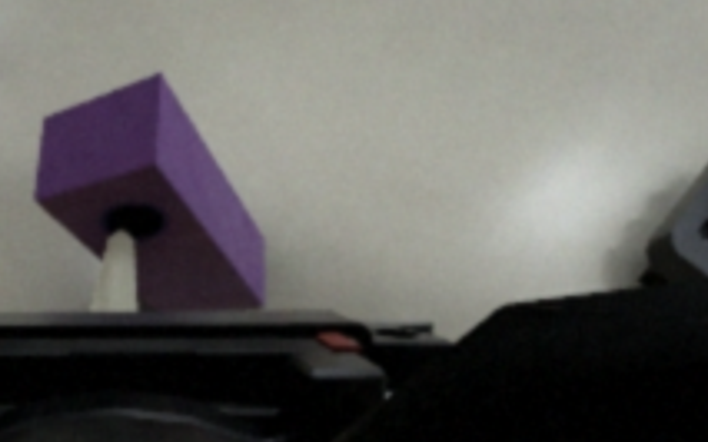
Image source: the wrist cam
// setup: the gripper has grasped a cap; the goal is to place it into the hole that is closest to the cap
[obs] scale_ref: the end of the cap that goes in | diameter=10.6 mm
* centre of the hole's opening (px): [134, 222]
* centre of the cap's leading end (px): [121, 233]
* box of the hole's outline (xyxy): [105, 205, 163, 237]
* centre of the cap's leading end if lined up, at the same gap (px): [133, 234]
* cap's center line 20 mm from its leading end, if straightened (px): [116, 304]
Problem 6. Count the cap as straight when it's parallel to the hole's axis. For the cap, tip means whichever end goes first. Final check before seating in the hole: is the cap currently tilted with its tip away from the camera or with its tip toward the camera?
It is tilted with its tip 8° toward the camera.
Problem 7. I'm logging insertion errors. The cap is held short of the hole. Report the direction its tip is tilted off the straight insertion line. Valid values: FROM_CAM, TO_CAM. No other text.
TO_CAM
